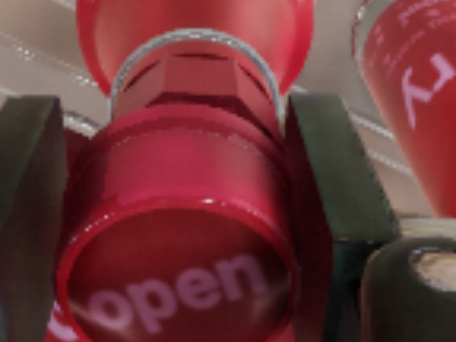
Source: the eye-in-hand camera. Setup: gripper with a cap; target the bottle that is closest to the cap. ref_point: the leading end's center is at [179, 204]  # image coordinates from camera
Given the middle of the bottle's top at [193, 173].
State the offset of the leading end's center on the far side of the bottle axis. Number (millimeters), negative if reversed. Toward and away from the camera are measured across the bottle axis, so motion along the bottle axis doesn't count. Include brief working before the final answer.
Leading end at [179, 204], bottle at [193, 173]
Gap along the axis ≈ 3.3 mm
Pushed straight on, it lands at [179, 191]
Its miss has a component of 17.8 px to the far side
Scale that way ≈ 6.59 px/mm
Offset = 17.8 / 6.59 = 2.7 mm
Answer: +2.7
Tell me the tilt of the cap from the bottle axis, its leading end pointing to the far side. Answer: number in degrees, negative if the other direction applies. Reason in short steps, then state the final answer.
If it were straight, the cap would be seen about 32° from end-on
It's seen about 36° from end-on
Its rear end leans 36 - 32 = 4° to the far side, so its leading end points to the near side
Answer: -4
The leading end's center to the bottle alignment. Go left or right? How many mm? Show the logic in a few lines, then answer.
Leading end at [179, 204], bottle at [193, 173]
Gap along the axis ≈ 3.3 mm
Pushed straight on, it lands at [179, 191]
Its miss has a component of 13.7 px left
Scale that way ≈ 7.59 px/mm
Offset = 13.7 / 7.59 = 1.8 mm
Answer: 1.8 mm right
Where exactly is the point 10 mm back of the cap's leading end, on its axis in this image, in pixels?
[178, 254]
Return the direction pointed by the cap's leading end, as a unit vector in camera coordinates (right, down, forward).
[0.01, -0.60, 0.80]
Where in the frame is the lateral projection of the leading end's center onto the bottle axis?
[193, 186]
